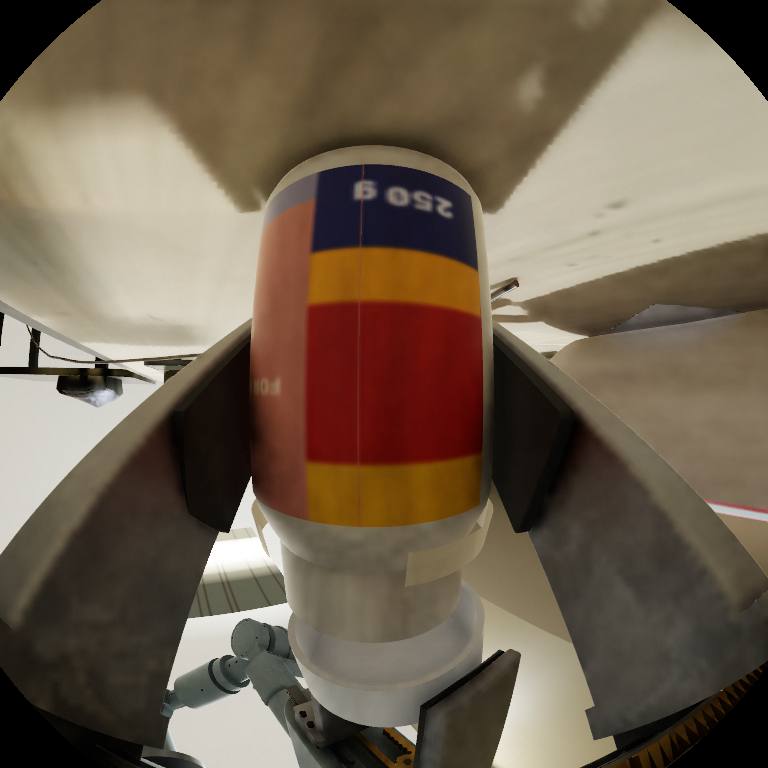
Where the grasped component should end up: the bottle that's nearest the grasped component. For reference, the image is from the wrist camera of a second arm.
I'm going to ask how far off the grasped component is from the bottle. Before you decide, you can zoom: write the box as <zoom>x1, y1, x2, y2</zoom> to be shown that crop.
<zoom>220, 378, 610, 768</zoom>
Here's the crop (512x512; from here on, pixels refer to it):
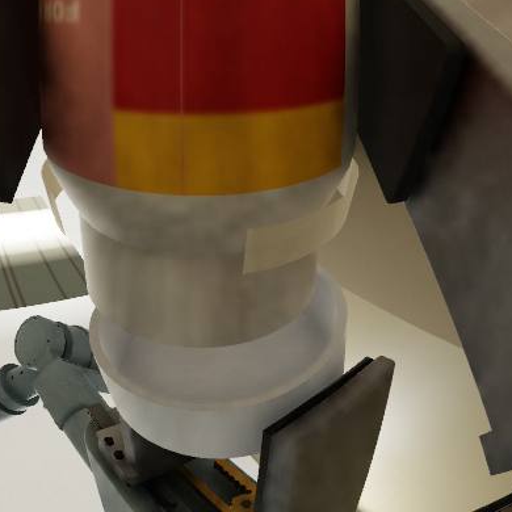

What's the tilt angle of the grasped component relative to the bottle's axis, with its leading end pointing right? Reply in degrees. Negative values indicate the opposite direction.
-7

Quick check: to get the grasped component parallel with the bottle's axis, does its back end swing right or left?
left

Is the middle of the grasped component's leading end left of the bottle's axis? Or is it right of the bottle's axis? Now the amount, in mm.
right, 3.0 mm

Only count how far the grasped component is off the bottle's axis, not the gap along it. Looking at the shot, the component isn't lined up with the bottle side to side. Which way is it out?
Right

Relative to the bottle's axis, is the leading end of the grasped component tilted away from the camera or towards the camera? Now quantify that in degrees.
towards, 5 degrees

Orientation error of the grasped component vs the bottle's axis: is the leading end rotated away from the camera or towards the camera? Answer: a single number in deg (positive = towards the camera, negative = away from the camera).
5

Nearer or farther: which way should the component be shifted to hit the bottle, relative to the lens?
Farther

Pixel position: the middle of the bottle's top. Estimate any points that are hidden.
[201, 275]

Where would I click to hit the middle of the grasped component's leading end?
[216, 311]

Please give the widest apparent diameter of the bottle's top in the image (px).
229 px

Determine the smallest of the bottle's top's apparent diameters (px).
120 px

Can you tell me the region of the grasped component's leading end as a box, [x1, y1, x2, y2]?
[88, 243, 347, 411]

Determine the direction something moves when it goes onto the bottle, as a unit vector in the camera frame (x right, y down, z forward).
[0.00, -1.00, 0.04]

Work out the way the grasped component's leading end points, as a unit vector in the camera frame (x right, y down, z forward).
[-0.11, -0.99, -0.04]

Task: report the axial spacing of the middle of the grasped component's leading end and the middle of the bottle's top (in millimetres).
6.6 mm

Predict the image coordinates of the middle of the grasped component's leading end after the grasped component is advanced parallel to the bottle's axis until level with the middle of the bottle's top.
[216, 286]
